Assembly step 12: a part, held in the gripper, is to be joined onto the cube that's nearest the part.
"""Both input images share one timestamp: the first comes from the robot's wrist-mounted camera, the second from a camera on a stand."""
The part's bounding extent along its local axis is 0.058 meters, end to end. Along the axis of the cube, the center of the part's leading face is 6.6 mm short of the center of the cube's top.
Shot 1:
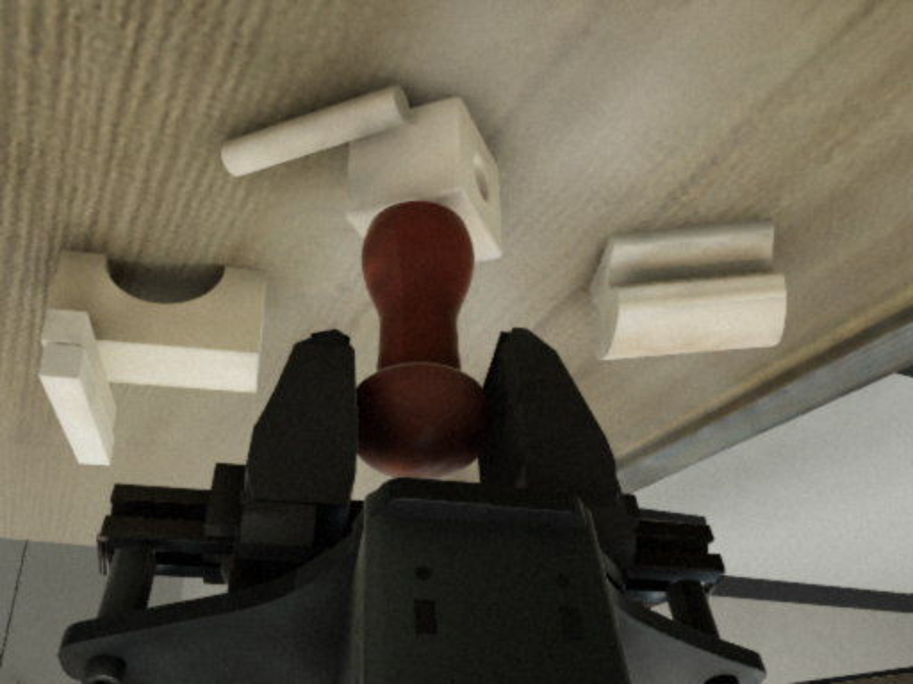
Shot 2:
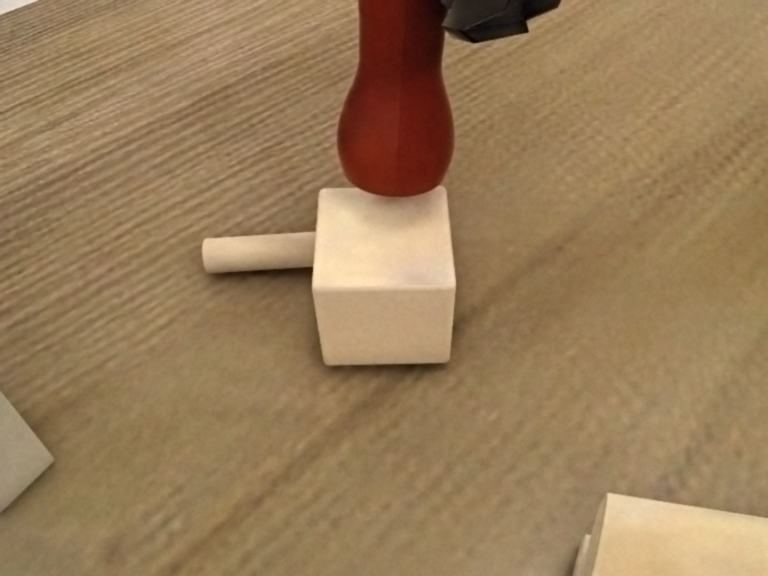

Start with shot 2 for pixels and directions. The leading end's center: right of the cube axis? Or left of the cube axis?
right
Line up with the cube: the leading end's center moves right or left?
left
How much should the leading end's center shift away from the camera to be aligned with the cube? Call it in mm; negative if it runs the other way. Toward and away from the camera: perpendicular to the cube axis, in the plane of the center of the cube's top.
-12
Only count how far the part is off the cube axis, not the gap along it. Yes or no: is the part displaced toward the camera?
No
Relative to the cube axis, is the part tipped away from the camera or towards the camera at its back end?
away
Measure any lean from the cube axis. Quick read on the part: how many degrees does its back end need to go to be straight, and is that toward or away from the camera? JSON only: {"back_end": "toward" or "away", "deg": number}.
{"back_end": "toward", "deg": 7}
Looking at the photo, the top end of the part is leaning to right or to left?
right
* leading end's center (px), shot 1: x=417, y=235
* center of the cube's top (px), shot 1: x=426, y=240
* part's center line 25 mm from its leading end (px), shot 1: x=418, y=325
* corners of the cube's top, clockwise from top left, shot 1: x=343, y=219, x=461, y=191, x=503, y=259, x=397, y=282
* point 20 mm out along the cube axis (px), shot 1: x=426, y=313
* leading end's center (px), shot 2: x=393, y=169
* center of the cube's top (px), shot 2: x=383, y=230
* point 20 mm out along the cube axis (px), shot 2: x=380, y=154
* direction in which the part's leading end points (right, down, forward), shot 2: [-0.04, 0.75, 0.66]
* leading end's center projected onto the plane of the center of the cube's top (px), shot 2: x=394, y=193
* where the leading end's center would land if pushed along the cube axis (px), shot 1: x=417, y=210
